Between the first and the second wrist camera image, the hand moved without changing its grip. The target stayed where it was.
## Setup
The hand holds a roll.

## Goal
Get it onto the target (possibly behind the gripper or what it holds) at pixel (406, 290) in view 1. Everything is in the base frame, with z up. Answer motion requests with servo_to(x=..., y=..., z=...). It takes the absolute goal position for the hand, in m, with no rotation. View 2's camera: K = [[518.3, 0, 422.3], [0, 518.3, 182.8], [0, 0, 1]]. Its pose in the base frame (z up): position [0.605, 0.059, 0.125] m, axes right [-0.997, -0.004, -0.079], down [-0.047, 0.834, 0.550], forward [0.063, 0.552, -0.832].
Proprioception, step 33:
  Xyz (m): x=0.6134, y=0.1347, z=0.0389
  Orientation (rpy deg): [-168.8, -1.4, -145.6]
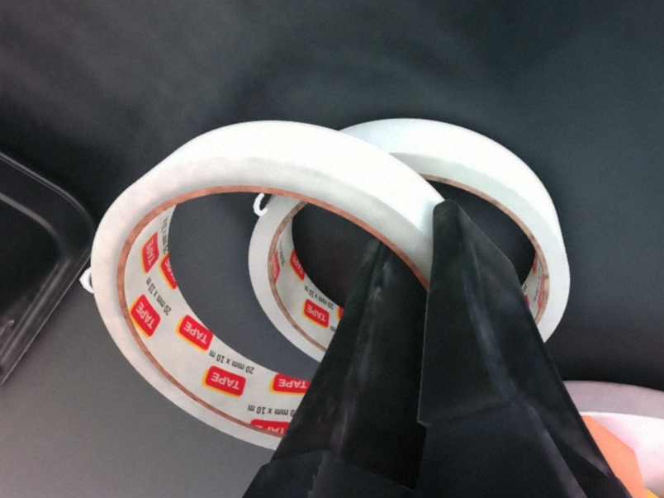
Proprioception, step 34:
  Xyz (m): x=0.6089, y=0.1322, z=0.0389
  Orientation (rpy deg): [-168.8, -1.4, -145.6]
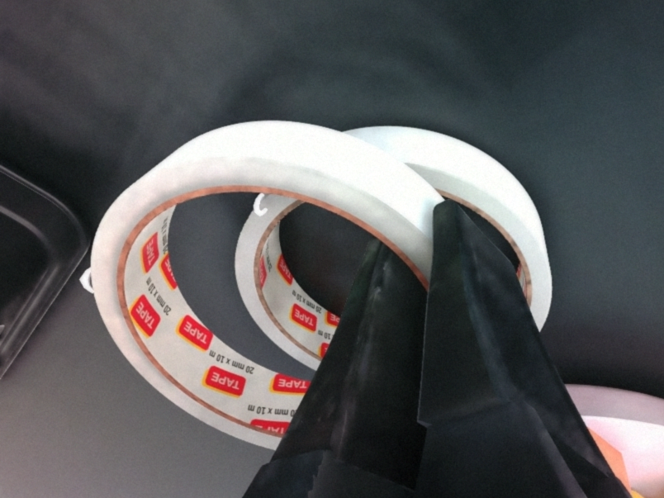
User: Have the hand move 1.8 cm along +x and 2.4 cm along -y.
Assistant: servo_to(x=0.6269, y=0.1082, z=0.0389)

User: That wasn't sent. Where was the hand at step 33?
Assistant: x=0.6134, y=0.1347, z=0.0389
